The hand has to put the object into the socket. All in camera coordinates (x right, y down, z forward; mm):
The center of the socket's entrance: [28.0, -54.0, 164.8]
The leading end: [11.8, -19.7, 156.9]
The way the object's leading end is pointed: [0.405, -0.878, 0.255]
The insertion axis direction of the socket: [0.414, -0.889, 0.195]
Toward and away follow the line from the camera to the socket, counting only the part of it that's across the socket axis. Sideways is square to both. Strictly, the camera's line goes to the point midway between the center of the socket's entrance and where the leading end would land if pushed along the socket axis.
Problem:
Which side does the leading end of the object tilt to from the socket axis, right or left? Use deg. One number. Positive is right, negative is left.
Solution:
0
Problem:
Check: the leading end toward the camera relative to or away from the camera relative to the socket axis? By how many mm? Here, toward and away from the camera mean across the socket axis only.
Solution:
0 mm
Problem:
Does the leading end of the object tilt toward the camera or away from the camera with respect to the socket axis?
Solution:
away
